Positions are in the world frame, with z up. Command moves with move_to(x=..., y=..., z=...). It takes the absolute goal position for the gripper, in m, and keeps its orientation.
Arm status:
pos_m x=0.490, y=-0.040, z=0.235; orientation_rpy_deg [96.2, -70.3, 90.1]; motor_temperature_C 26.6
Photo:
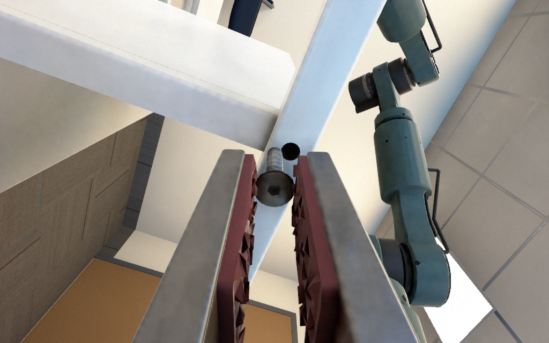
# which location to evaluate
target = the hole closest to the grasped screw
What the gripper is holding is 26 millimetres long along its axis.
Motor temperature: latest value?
26.6 C
